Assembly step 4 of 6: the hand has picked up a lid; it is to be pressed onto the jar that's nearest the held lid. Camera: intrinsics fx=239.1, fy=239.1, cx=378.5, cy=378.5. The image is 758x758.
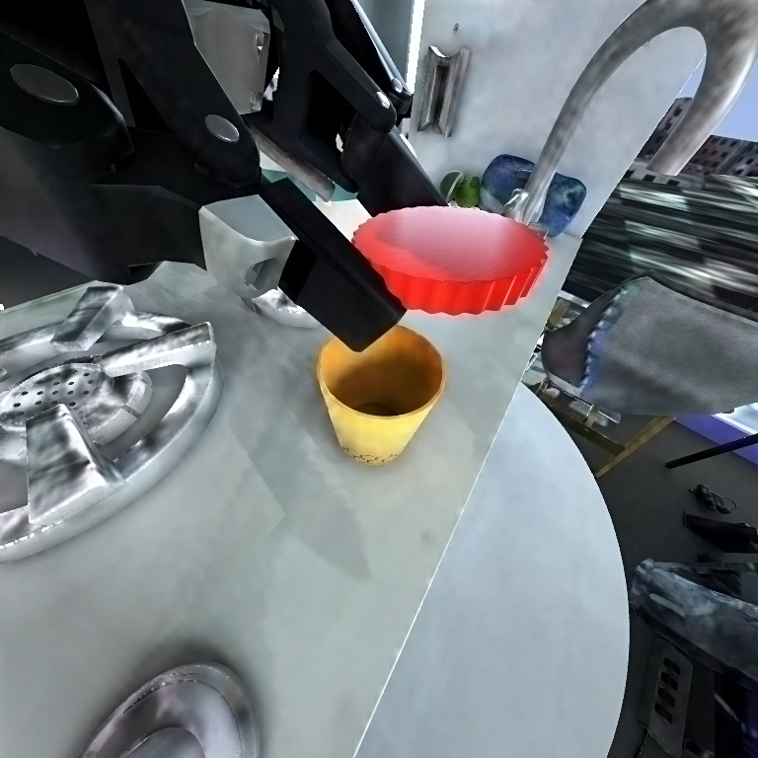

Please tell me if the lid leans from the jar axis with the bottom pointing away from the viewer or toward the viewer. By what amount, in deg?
Toward, 0.6 degrees
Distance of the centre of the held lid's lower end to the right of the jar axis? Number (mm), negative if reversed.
11.5
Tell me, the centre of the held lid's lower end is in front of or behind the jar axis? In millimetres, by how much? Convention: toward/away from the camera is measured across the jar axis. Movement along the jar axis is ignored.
Behind, 15.5 mm
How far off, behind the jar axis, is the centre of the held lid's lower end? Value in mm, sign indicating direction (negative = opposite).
15.5
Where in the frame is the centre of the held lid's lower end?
(440, 264)
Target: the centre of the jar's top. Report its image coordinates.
(382, 362)
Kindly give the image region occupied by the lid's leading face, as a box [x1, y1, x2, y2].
[353, 231, 534, 316]
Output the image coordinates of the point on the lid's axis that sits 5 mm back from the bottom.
(443, 245)
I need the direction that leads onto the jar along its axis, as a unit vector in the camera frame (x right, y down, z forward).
[-0.07, 0.61, 0.79]
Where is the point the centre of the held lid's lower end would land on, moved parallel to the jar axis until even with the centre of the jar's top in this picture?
(419, 339)
